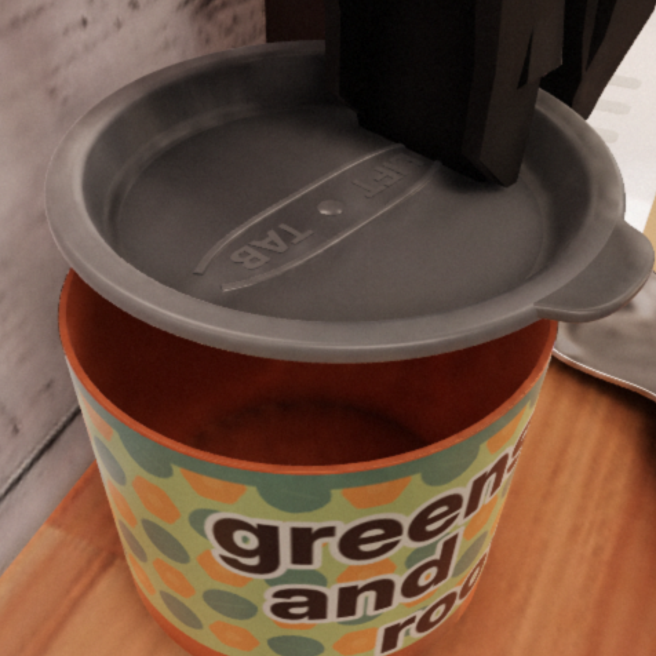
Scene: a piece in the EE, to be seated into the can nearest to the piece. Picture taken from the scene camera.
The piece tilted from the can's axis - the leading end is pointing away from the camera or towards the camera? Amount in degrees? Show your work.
Leading end at [330, 211]
10 mm back along its center line: [333, 132]
If it were straight, that would be at [332, 132]
The difference has a component of 0.1 px away from the camera
At about 4.44 px/mm, that's 0.1 / 4.44 = 0.0 mm
Its rear end leans asin(0.0 / 10) = 0° that way
Answer: 0 degrees

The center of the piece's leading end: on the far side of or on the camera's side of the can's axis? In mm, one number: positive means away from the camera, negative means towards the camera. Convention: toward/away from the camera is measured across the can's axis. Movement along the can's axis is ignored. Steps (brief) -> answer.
Leading end at [330, 211], can at [306, 284]
Gap along the axis ≈ 9.0 mm
Pushed straight in, it lands at [328, 272]
Its miss has a component of 11.9 px away from the camera
Scale that way ≈ 4.76 px/mm
Offset = 11.9 / 4.76 = 2.5 mm
Answer: 2.5

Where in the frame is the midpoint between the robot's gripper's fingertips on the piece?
[468, 126]

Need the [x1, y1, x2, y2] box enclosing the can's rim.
[67, 160, 549, 465]

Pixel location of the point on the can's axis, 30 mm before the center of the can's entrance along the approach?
[307, 39]

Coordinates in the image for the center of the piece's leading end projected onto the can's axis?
[307, 222]

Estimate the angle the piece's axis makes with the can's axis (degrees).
1 degree
